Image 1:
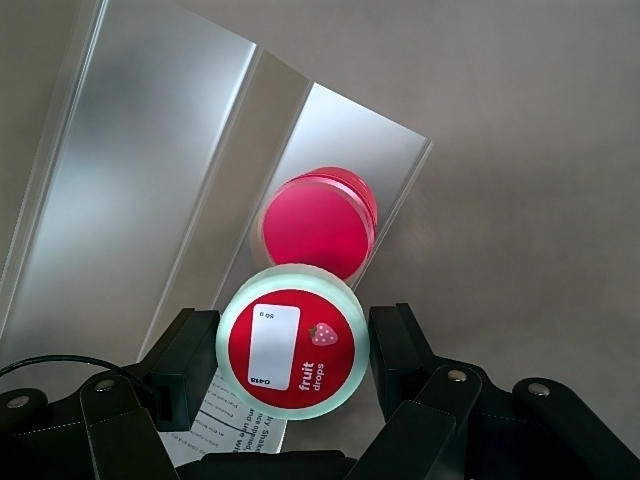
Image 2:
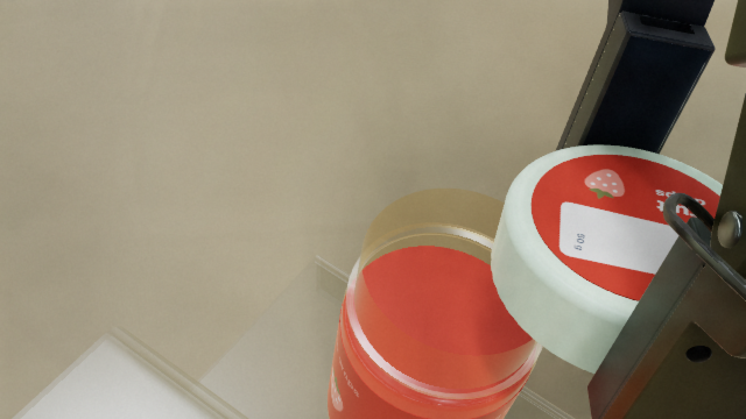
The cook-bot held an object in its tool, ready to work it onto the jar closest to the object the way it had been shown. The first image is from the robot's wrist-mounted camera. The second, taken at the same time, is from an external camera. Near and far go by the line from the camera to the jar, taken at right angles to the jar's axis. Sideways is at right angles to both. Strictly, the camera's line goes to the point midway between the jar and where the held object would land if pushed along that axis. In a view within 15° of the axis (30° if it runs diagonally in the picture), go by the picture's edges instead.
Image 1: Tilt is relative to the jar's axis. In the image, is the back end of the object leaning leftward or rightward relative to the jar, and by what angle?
Rightward, 5°
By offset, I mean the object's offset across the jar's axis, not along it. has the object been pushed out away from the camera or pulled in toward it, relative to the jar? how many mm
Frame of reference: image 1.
pushed out away from the camera, 31.0 mm
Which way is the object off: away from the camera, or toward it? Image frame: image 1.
away
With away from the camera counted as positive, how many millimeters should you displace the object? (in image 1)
-31.0 mm
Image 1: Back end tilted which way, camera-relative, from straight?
Toward the camera.
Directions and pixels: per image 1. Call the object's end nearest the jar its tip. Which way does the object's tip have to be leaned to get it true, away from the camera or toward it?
Toward
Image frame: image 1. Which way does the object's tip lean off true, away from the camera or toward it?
Away
